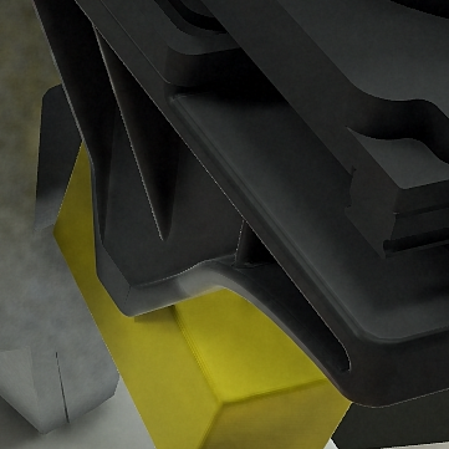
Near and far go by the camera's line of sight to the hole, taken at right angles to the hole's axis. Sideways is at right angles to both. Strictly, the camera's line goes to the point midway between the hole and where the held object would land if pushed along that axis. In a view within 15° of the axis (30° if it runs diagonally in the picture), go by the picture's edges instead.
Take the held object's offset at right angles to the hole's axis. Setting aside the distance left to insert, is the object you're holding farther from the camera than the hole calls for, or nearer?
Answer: Farther
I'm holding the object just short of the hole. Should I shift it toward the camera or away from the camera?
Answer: I should shift it toward the camera.
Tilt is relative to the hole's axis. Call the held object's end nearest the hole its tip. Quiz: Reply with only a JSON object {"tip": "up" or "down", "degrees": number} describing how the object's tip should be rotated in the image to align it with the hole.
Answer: {"tip": "down", "degrees": 20}
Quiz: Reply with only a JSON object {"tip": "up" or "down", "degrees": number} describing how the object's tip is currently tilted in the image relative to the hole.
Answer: {"tip": "up", "degrees": 20}
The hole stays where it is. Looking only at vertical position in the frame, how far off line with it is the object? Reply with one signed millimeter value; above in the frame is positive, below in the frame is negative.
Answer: -2.3 mm
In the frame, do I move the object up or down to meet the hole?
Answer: up
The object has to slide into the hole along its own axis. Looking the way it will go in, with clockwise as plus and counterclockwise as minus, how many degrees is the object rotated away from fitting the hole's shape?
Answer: +2°
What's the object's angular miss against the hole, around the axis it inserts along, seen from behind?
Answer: 2 degrees clockwise
